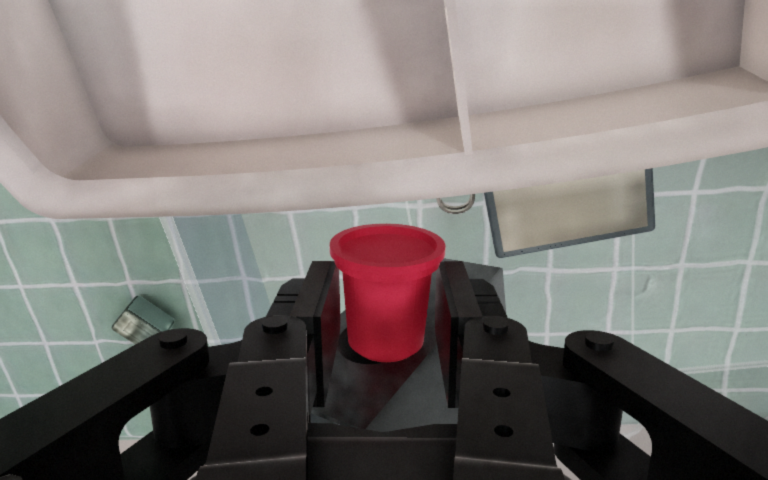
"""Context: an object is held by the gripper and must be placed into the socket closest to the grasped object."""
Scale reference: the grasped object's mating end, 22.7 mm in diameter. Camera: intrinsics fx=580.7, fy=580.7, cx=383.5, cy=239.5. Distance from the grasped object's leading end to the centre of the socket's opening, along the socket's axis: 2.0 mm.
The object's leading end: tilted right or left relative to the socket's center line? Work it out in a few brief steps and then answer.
Leading end at [385, 345]
30 mm back along its center line: [387, 244]
If it were straight, that would be at [367, 249]
The difference has a component of 21.2 px right
At about 3.92 px/mm, that's 21.2 / 3.92 = 5.4 mm
Its back end leans asin(5.4 / 30) = 10° that way, so its leading end points left
Final answer: left
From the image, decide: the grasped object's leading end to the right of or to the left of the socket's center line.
right
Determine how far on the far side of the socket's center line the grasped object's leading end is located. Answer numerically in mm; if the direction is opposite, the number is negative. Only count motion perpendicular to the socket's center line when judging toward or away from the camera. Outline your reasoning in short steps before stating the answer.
Leading end at [385, 345], socket at [378, 337]
Gap along the axis ≈ 2.0 mm
Pushed straight in, it lands at [386, 350]
Its miss has a component of 15.1 px to the near side
Scale that way ≈ 2.11 px/mm
Offset = 15.1 / 2.11 = 7.2 mm
Final answer: -7.2
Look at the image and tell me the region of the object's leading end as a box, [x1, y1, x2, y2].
[350, 327, 421, 365]
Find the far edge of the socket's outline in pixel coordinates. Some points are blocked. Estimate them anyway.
[374, 314]
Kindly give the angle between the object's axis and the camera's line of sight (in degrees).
58°
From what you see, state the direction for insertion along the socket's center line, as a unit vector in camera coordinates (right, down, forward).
[0.16, 0.88, 0.44]
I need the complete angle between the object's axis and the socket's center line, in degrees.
11°
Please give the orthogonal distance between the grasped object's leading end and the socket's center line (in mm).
7.4 mm
